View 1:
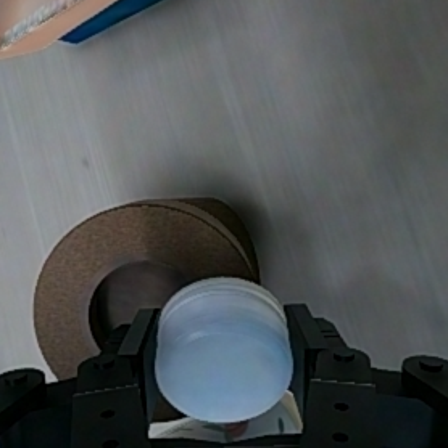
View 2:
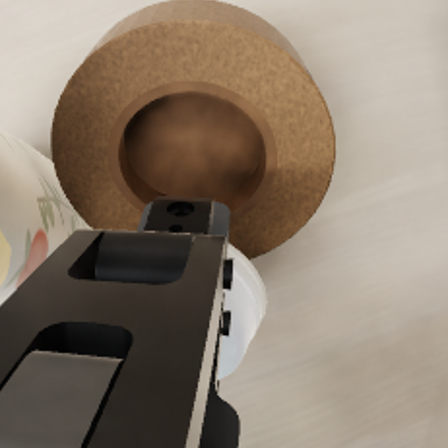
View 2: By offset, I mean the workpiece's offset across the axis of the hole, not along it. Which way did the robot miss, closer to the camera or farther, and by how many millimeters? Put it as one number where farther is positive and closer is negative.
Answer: +28 mm
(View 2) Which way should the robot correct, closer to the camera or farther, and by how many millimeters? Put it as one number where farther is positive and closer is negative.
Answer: -28 mm
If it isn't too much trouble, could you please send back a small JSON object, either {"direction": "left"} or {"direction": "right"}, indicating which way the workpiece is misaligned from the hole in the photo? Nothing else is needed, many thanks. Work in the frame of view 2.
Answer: {"direction": "right"}
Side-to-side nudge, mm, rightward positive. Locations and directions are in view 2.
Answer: -4 mm
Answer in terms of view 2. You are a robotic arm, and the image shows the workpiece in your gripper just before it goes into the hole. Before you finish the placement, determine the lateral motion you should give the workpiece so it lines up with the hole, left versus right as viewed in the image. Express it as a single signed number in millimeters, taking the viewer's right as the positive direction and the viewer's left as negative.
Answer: -4 mm
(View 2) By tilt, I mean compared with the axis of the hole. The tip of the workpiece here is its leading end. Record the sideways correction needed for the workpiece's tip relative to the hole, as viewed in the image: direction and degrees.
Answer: Left, 19°
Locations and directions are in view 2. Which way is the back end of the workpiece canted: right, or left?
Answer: It's canted left.
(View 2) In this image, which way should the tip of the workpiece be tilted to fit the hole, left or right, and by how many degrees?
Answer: Left, 19 degrees
